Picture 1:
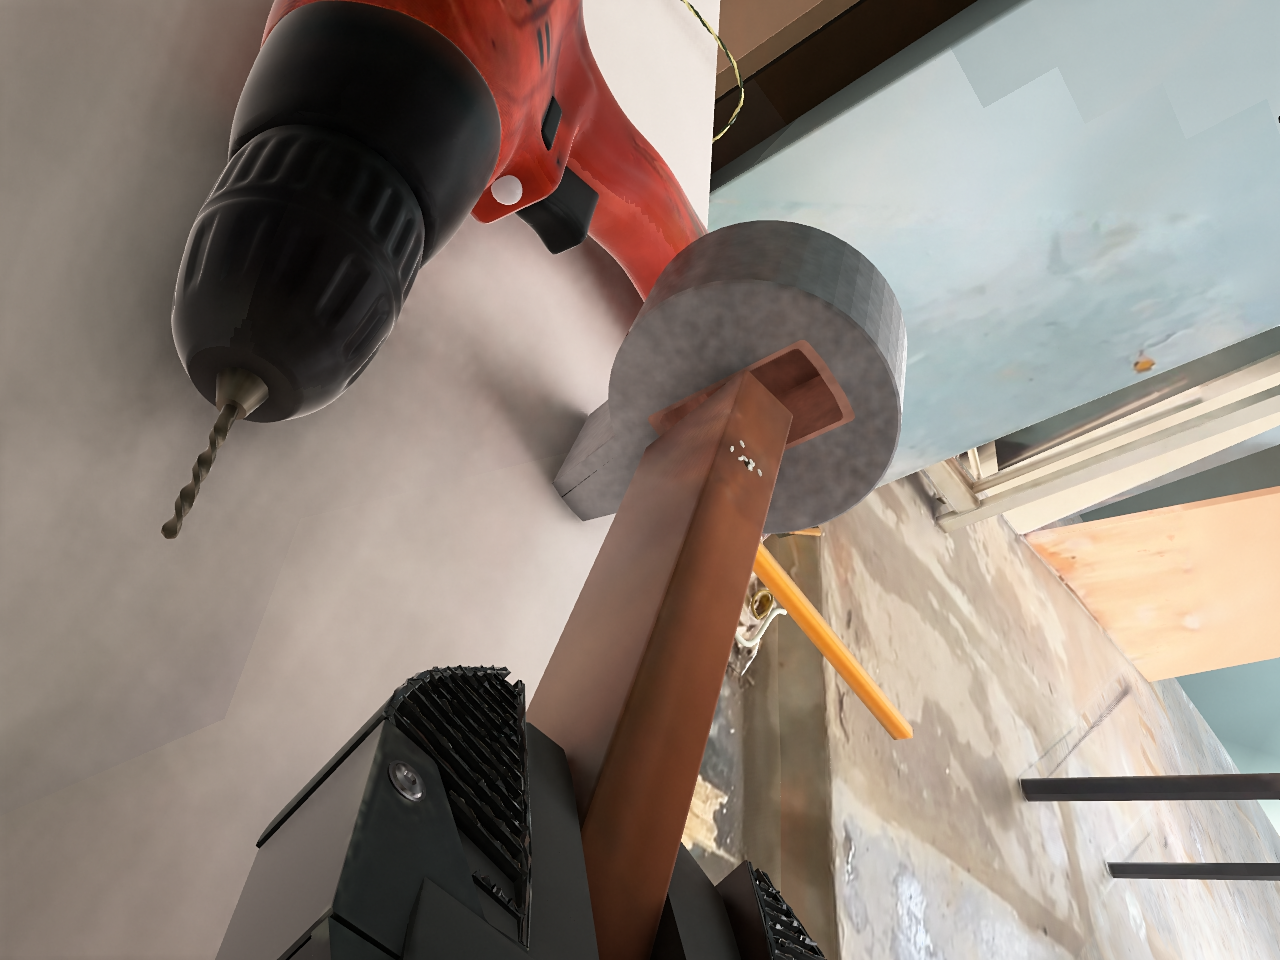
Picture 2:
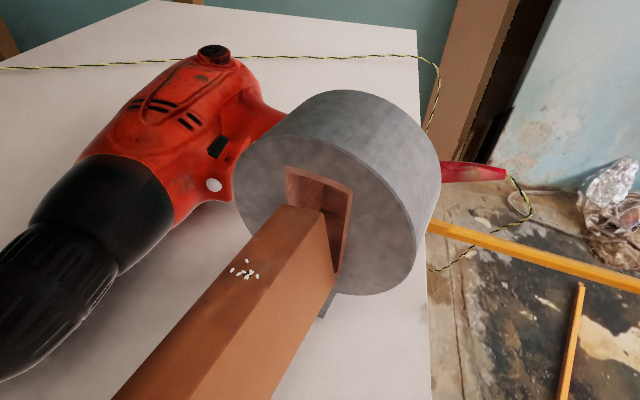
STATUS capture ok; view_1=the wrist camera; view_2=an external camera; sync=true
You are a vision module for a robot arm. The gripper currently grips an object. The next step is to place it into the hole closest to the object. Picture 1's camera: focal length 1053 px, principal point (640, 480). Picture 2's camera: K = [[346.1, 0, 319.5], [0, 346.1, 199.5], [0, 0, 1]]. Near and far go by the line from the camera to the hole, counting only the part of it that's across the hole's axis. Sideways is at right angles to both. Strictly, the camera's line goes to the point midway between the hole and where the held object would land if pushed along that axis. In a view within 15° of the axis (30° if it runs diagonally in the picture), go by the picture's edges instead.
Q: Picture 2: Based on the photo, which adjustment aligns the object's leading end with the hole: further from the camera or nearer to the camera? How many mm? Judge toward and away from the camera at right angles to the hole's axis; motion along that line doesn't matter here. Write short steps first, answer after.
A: Picture 2: leading end at (309, 245), hole at (314, 226)
Picture 1: leading end at (716, 433), hole at (749, 417)
Let g be the gap along the axis, d the offset away from picture 2's camera, and s the offset to the right in picture 2
s ≈ 2.7 mm
In picture 2 it looks 7.4 mm out along the axis: 0.78 g + 0.62 d - 0.01 s = 7.4
In picture 1 it looks -7.2 mm across the axis (right is positive): -0.9 d + 0.44 s = -7.2
Solving: g = 2.1 mm, d = 9.3 mm
Answer: Nearer, 9.3 mm
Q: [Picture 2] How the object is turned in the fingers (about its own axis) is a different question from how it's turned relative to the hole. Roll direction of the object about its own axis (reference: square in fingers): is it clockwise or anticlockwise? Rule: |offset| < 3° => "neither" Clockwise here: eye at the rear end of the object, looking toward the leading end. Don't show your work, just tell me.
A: neither
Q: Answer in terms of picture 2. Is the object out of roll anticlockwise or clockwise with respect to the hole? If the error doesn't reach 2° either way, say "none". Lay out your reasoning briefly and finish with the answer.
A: Across its leading end, its midline runs from (290, 240) to (330, 251)
Matched to the hole, that would run from (289, 237) to (330, 254)
So it's rolled about 12° anticlockwise
Answer: Anticlockwise
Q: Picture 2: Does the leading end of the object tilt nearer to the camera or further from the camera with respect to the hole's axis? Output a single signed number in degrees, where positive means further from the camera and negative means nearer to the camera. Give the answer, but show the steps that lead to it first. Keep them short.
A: Leading end at (309, 245)
50 mm back along its center line: (233, 357)
If it were straight, that would be at (232, 355)
The difference has a component of 0.8 px further from the camera
At about 0.99 px/mm, that's 0.8 / 0.99 = 0.8 mm
Its rear end leans asin(0.8 / 50) = 1° that way, so its leading end points nearer to the camera
Answer: -1
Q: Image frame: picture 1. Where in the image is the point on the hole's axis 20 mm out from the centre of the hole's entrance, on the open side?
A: (737, 458)
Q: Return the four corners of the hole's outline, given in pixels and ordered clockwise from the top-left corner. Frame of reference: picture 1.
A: (656, 417), (801, 345), (847, 416), (703, 481)
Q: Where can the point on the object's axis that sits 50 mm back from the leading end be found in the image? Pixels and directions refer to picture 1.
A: (675, 548)
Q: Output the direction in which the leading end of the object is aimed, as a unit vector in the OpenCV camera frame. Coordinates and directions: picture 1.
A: [0.25, -0.57, 0.79]
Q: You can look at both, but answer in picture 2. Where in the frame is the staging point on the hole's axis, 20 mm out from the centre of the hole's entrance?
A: (288, 263)
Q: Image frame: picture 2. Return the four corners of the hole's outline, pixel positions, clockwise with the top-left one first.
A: (288, 170), (349, 192), (337, 274), (288, 252)
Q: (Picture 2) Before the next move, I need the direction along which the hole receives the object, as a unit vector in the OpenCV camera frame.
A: [0.45, -0.58, 0.68]
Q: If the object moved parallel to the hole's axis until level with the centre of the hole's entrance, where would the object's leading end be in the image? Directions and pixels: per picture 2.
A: (312, 242)
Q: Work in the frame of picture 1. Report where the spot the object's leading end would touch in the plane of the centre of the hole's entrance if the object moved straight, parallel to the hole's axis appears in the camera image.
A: (718, 429)
